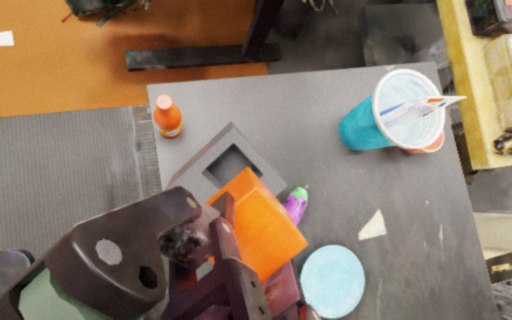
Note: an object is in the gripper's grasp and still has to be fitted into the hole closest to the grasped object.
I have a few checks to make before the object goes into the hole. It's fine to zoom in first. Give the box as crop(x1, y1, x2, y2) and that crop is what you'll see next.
crop(140, 70, 350, 280)
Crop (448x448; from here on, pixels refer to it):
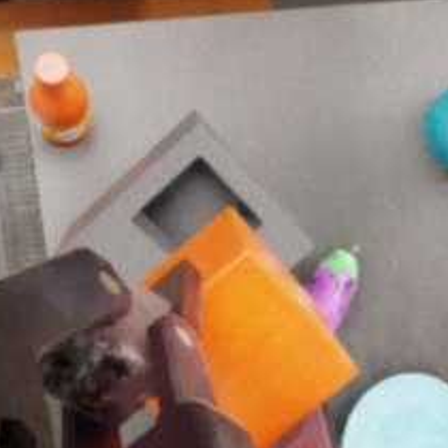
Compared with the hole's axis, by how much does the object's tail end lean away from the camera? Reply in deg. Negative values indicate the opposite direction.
-3
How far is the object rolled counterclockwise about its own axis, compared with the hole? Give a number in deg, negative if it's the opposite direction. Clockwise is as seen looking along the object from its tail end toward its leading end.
-2
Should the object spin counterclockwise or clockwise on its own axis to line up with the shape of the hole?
counterclockwise
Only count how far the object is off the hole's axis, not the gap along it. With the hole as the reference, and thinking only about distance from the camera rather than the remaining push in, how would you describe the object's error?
Closer to the camera than the target
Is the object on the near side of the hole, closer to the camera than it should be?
Yes
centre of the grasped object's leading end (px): [223, 302]
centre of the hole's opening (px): [198, 220]
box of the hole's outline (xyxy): [129, 155, 264, 283]
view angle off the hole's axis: 18°
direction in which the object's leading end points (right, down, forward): [-0.12, -0.22, 0.97]
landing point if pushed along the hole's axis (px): [206, 203]
